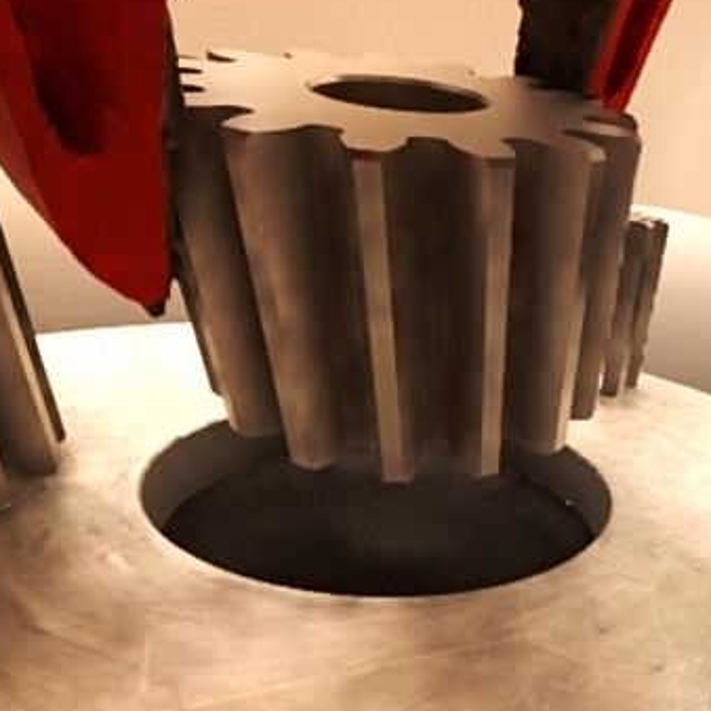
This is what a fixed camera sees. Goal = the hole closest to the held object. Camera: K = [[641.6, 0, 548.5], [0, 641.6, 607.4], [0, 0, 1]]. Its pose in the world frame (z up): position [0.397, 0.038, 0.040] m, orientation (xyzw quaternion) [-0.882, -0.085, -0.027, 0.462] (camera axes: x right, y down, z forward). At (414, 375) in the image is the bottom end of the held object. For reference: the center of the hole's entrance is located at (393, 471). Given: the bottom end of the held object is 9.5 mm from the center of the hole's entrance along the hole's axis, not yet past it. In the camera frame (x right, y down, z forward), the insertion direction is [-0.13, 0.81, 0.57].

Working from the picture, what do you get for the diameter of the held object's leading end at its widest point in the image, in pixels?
383 px

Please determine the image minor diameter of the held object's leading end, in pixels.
185 px

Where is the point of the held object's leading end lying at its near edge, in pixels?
(420, 486)

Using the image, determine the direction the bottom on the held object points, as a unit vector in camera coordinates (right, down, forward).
[-0.10, 0.69, 0.72]

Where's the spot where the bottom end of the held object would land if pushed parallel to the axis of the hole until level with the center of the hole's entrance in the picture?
(414, 454)

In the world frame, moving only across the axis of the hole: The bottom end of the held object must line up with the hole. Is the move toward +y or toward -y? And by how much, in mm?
-y, 5.8 mm

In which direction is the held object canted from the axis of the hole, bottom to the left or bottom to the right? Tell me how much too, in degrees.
Right, 3°

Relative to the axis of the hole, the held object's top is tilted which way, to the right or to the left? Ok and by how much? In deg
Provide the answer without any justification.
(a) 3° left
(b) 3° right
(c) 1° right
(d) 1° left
a

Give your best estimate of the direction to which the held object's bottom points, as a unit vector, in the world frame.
[0.00, 0.19, -0.98]

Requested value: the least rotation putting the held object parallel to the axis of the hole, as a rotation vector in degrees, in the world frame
[-11, 0, 0]

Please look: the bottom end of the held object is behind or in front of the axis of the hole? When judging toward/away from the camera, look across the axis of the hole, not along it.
Behind

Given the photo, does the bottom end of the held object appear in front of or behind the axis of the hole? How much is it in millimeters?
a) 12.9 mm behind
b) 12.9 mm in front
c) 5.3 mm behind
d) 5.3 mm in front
c

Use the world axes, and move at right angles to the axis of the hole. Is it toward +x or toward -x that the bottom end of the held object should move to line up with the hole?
-x

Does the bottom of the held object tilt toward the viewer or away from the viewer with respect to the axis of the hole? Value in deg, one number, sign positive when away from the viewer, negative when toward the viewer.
11

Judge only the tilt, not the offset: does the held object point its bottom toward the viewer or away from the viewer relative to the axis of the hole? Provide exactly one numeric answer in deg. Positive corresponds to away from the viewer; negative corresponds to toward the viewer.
11
